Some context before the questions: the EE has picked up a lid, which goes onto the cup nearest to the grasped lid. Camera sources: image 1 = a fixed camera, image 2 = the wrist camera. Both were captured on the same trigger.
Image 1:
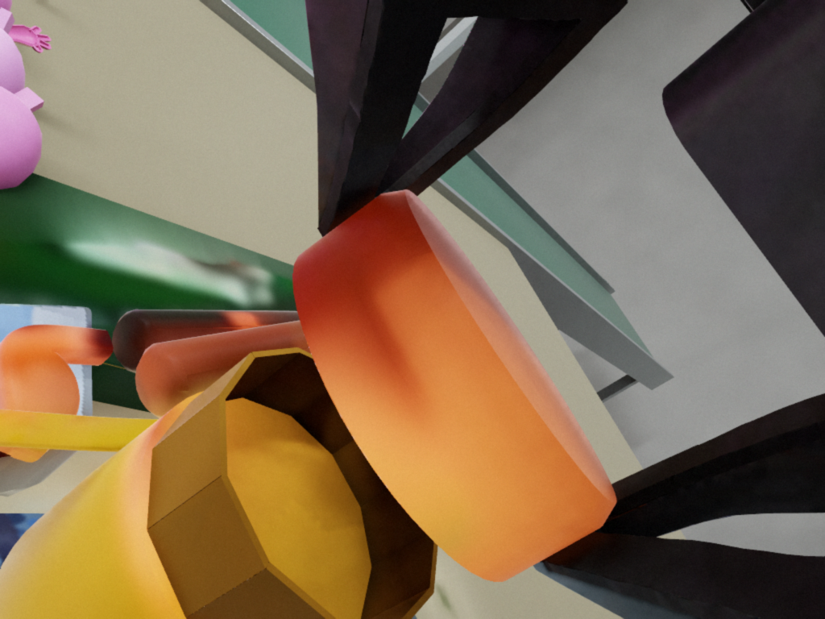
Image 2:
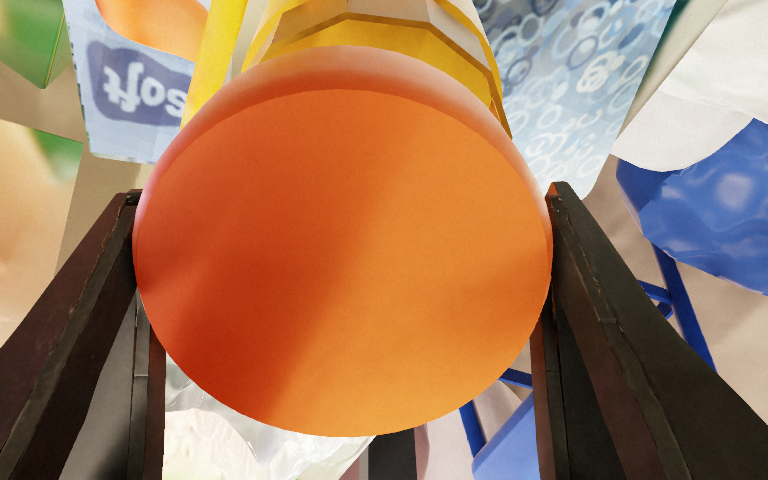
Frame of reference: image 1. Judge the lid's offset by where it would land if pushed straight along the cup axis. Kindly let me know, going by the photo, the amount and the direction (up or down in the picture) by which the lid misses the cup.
Up, 4 mm
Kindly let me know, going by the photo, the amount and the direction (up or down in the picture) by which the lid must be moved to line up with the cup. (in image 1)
Down, 4 mm
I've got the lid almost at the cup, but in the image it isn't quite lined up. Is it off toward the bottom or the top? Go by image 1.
top
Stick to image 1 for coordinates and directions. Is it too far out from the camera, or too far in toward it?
Too far in toward the camera, 3 mm.
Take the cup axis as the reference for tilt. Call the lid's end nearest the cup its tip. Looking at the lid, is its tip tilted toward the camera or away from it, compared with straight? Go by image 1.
toward
